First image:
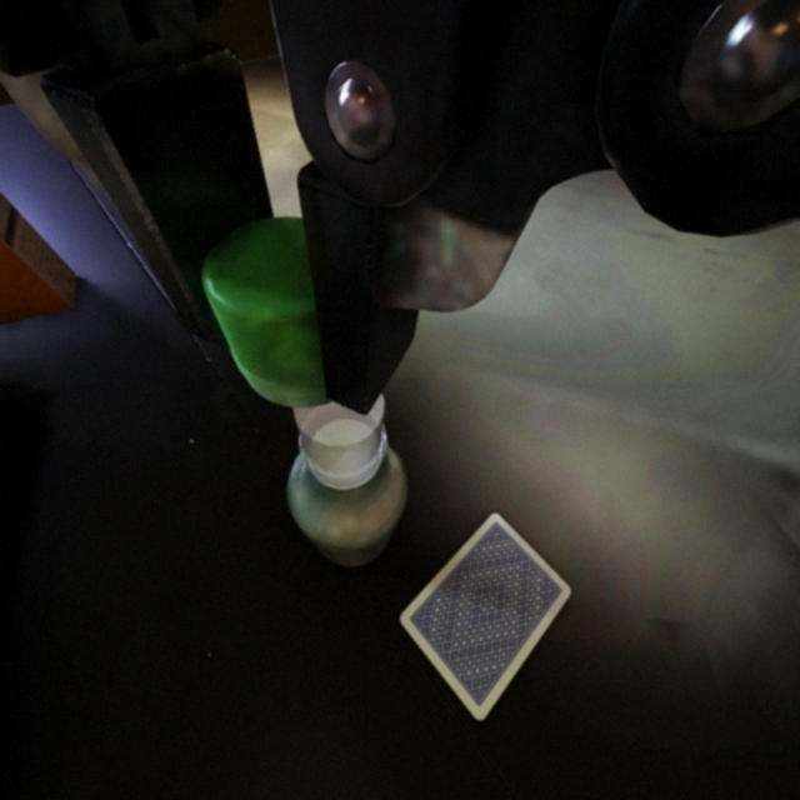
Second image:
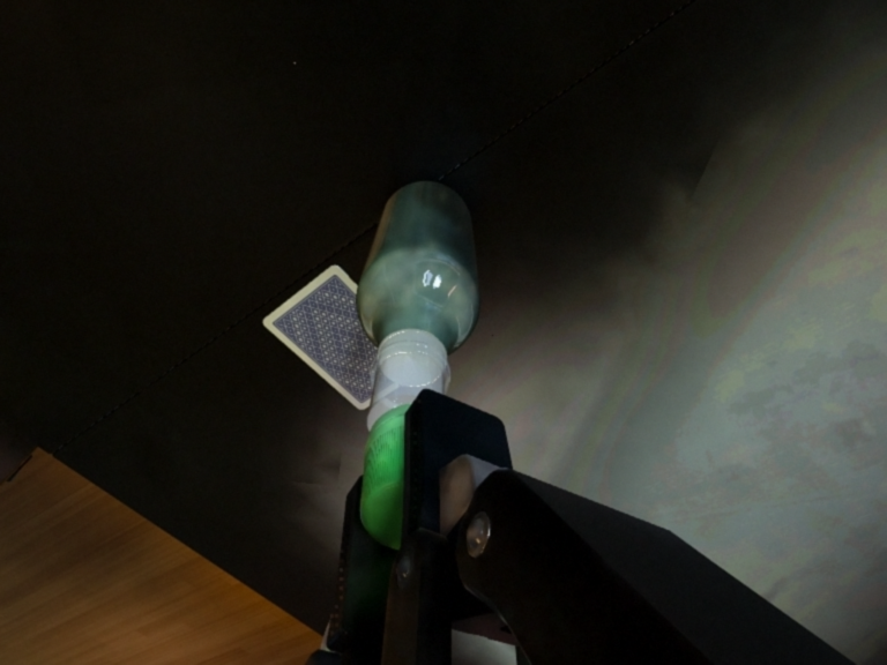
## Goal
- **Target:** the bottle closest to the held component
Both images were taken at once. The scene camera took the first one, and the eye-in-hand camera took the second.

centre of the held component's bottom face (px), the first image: (307, 355)
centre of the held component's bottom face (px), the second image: (419, 441)
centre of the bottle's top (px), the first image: (339, 404)
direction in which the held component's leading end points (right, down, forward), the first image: [-0.09, 0.53, 0.84]
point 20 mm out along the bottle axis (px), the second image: (398, 481)
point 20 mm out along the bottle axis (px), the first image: (334, 352)
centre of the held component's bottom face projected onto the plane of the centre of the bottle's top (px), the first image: (314, 387)
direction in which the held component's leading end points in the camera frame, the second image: [-0.05, -0.52, 0.85]
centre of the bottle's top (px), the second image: (405, 424)
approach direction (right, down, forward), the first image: [-0.10, 0.48, 0.87]
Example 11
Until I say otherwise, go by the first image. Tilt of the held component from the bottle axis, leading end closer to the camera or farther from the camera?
closer
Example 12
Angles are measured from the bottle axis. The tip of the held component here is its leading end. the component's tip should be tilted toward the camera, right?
no
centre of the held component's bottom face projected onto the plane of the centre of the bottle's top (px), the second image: (421, 408)
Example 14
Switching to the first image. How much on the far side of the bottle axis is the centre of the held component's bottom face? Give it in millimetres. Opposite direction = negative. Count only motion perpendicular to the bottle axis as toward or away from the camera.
5.5
